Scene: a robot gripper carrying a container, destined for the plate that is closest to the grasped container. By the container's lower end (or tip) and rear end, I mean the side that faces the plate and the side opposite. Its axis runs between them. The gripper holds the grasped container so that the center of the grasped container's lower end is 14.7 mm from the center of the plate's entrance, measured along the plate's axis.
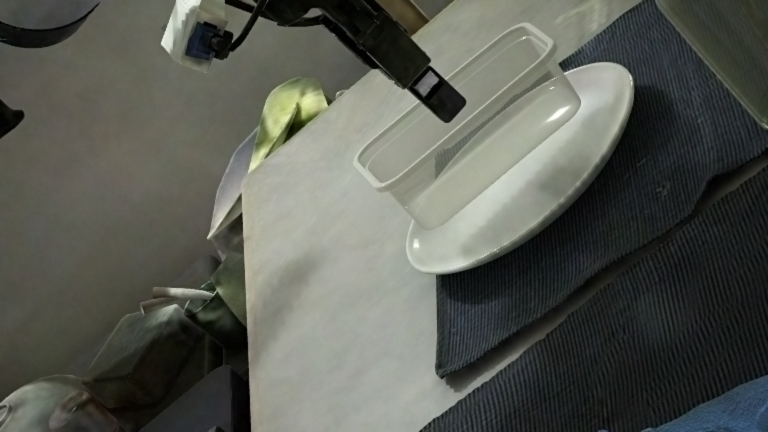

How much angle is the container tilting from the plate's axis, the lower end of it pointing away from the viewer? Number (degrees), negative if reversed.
-1

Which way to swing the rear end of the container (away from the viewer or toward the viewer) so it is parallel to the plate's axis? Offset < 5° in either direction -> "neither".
neither

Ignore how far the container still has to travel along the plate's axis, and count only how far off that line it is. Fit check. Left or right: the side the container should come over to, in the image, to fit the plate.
Right

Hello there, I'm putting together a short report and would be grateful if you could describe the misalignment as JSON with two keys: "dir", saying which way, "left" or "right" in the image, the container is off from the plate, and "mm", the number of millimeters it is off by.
{"dir": "left", "mm": 8}

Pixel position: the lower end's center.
[495, 157]

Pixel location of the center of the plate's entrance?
[517, 164]

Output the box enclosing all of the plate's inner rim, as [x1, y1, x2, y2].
[413, 65, 627, 266]

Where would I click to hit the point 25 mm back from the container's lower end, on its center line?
[473, 130]

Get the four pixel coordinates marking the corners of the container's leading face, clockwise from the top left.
[404, 206], [553, 83], [589, 106], [433, 235]

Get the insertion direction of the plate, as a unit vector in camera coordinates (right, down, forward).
[0.65, 0.67, 0.35]

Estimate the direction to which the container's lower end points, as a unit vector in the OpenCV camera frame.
[0.59, 0.73, 0.33]

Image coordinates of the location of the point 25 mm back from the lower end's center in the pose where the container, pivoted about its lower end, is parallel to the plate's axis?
[471, 132]

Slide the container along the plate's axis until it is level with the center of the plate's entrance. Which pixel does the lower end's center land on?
[508, 172]

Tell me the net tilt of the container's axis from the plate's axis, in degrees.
5
